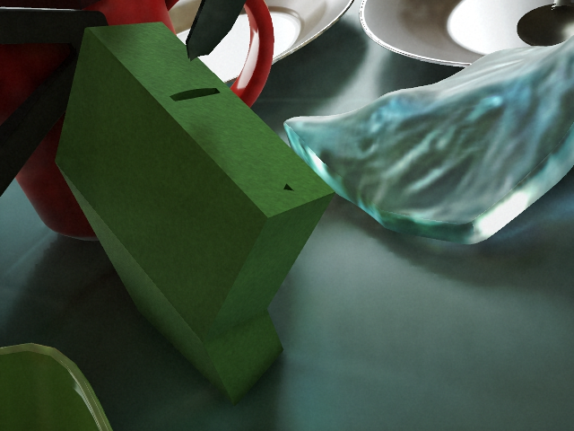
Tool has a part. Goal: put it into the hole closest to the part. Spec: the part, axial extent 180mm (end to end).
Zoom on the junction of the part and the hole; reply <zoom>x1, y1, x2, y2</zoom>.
<zoom>110, 0, 260, 150</zoom>
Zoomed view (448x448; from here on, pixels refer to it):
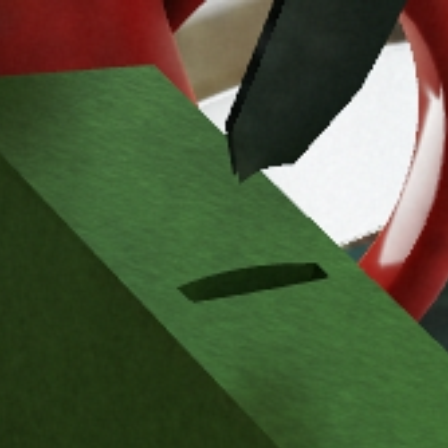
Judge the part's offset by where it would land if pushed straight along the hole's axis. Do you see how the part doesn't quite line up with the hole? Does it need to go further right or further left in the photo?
It needs to go further right.
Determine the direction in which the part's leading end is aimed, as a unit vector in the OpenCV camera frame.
[-0.41, 0.43, 0.81]
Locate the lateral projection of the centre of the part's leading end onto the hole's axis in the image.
(275, 219)
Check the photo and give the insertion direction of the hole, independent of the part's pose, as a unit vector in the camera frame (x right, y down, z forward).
[-0.38, 0.69, 0.61]
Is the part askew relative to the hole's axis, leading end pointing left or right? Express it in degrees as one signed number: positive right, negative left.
-4
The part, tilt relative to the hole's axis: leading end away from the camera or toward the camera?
Away
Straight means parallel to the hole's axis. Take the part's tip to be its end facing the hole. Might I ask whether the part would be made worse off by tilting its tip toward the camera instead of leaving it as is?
No
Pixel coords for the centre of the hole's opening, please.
(253, 279)
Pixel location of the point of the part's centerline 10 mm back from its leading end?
(297, 93)
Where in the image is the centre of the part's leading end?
(261, 168)
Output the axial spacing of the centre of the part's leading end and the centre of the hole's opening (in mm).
6.3 mm
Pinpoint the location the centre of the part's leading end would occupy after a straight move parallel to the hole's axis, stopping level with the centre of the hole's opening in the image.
(240, 227)
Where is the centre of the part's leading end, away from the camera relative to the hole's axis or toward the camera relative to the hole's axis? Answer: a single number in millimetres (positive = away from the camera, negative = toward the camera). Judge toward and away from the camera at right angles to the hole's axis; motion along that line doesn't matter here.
+7.3
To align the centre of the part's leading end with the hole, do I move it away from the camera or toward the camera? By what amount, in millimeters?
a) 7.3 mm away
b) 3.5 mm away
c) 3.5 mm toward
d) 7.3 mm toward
d
